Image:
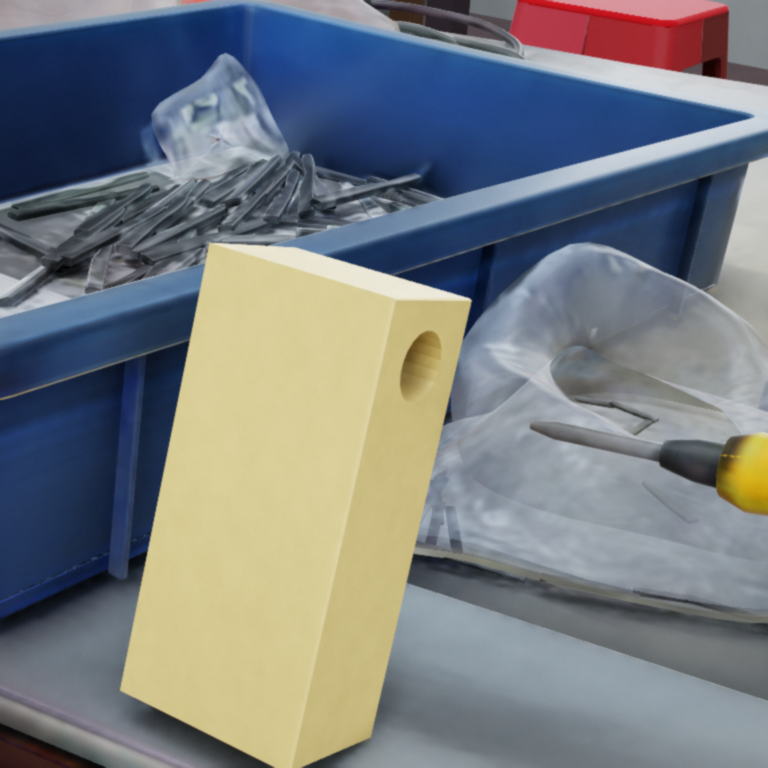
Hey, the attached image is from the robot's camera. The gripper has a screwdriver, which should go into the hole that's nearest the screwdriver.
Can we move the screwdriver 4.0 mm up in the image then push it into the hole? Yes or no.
No. Tilt the screwdriver's tail end 6° down in the image, pivoting on its leading end. Then make that move, and guide it straight in.
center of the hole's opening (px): (421, 367)
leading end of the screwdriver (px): (531, 425)
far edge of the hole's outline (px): (437, 372)
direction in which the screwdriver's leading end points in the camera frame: [-0.85, -0.18, 0.50]
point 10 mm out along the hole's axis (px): (464, 381)
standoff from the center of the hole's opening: 26.4 mm
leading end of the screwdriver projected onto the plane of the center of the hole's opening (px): (412, 386)
